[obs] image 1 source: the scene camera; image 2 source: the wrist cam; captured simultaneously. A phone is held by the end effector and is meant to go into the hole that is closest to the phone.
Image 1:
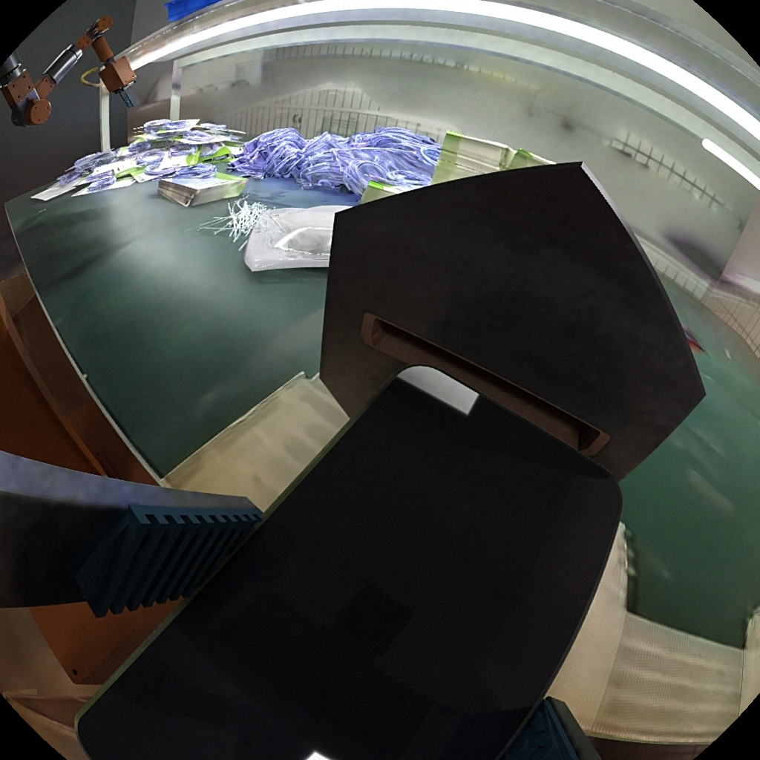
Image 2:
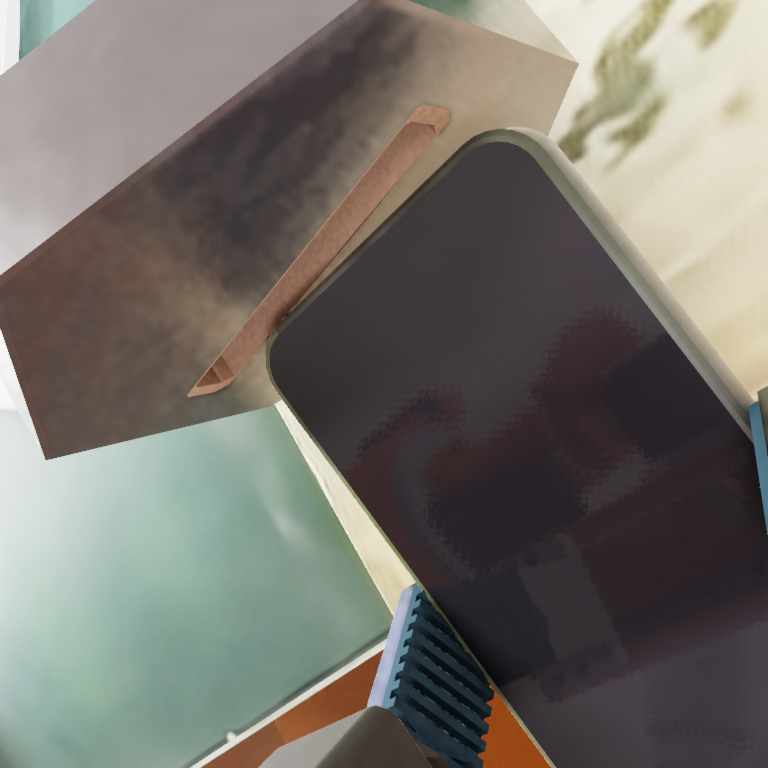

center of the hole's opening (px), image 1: (483, 386)
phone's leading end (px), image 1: (520, 425)
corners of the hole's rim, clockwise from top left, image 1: (374, 316), (602, 432), (582, 454), (369, 344)
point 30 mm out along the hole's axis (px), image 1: (451, 454)
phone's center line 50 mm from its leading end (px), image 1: (434, 573)
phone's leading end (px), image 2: (370, 240)
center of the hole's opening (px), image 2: (306, 270)
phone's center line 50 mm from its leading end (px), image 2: (521, 443)
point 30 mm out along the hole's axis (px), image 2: (385, 384)
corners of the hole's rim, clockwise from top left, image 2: (408, 120), (442, 126), (230, 380), (194, 387)
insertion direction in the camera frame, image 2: [-0.55, -0.79, 0.26]
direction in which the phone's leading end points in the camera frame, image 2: [-0.59, -0.80, 0.05]
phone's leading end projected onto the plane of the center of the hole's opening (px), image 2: (354, 218)
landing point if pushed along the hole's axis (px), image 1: (524, 413)

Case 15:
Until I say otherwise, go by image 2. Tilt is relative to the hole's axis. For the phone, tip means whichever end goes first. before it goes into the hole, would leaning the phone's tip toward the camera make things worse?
yes

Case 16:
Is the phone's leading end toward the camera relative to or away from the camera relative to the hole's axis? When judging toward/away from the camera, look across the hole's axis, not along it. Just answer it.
toward

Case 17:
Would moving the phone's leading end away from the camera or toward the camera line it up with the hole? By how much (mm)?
away, 6 mm

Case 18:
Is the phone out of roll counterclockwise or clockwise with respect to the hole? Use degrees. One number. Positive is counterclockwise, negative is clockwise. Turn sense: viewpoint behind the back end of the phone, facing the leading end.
1

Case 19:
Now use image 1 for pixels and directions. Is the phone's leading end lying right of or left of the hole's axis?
right
